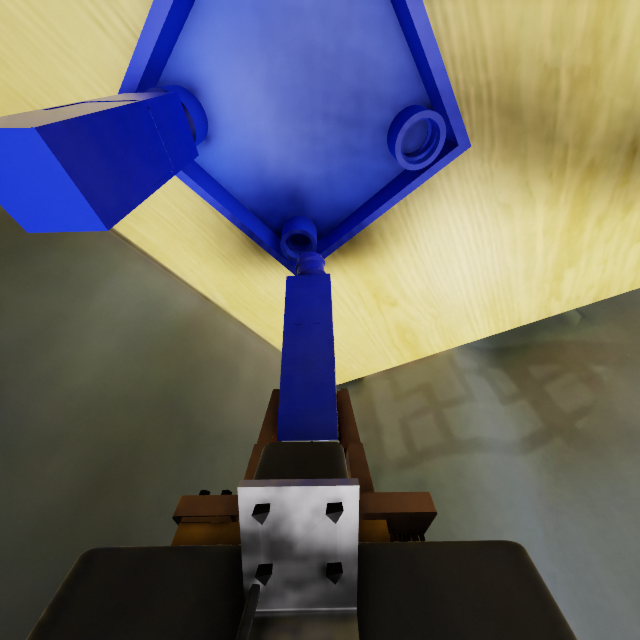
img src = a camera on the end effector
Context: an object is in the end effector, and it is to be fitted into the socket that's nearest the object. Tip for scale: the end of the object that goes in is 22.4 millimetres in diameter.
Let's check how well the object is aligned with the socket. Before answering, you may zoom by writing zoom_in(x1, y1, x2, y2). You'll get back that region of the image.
zoom_in(220, 160, 410, 350)
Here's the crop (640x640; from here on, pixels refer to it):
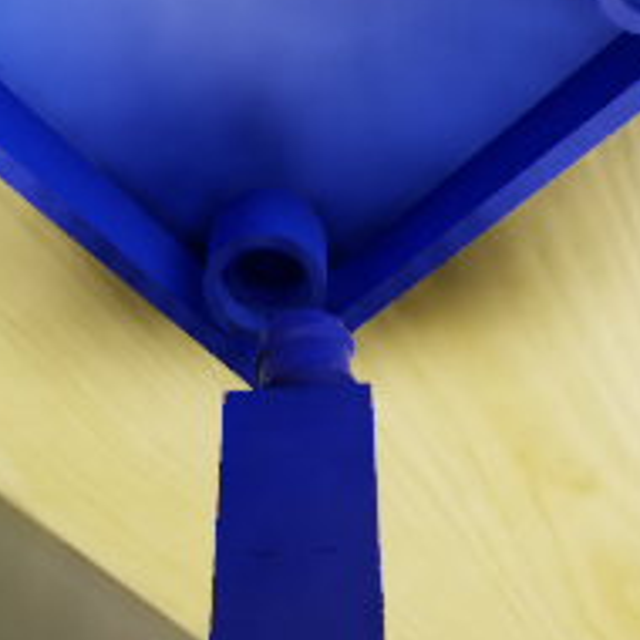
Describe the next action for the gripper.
Tilt the object's rear end 15° closer to the camera, pivoting on its leading end. Move the object 10 mm left and 6 mm farther from the camera. Then slide it straight in.
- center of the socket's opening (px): (264, 291)
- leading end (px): (306, 339)
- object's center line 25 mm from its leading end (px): (306, 429)
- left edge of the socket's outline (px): (216, 288)
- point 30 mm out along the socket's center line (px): (259, 360)
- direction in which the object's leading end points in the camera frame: [-0.02, -0.89, 0.46]
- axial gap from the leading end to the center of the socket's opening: 30 mm
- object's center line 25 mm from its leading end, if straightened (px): (306, 408)
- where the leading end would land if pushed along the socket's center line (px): (306, 272)
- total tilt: 15°
